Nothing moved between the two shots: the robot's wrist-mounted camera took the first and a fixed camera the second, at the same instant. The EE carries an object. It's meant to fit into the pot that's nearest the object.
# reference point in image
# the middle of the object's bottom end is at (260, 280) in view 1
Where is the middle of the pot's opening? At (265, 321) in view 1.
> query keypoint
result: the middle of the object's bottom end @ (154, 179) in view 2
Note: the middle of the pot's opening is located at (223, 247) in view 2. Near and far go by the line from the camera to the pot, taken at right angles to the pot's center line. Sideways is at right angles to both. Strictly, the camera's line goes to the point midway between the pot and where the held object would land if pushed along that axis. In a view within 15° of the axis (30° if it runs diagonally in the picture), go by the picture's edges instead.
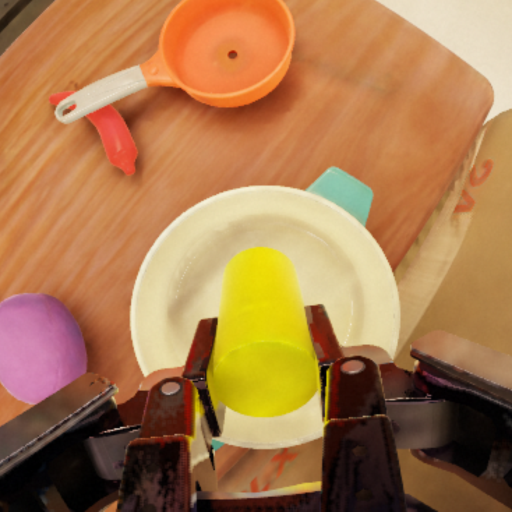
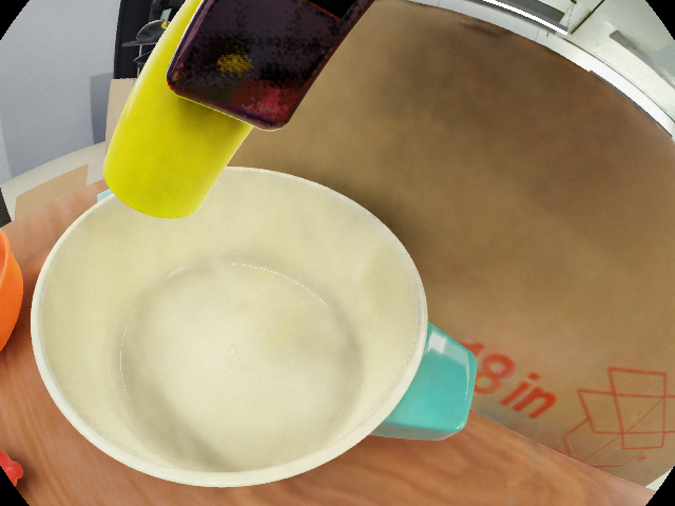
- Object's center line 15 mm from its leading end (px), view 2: (179, 129)
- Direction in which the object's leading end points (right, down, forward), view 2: [-0.66, 0.64, 0.39]
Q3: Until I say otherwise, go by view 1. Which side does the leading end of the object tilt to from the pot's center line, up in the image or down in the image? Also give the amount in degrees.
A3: 29° up
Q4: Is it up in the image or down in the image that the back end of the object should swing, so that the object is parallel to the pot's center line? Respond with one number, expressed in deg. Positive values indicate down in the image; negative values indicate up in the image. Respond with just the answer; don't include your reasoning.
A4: -29
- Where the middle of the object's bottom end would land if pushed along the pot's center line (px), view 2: (164, 245)
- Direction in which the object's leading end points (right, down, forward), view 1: [0.00, -0.24, 0.97]
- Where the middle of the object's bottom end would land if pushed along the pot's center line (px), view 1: (260, 280)
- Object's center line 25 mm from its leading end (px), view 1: (261, 315)
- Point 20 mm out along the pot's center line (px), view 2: (222, 185)
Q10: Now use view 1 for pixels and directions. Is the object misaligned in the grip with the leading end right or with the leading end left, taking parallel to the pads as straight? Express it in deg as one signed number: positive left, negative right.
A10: 0
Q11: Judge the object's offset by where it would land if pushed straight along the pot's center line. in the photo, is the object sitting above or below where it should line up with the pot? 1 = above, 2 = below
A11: 1
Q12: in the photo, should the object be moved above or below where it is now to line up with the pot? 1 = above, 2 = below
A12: 2
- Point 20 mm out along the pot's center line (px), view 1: (266, 326)
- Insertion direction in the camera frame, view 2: [-0.22, 0.77, 0.60]
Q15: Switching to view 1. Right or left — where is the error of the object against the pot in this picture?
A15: Left
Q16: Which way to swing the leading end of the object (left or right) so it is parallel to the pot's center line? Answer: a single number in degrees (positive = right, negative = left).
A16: 2
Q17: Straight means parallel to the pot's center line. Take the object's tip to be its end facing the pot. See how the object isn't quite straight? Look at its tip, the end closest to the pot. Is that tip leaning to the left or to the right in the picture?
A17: Left
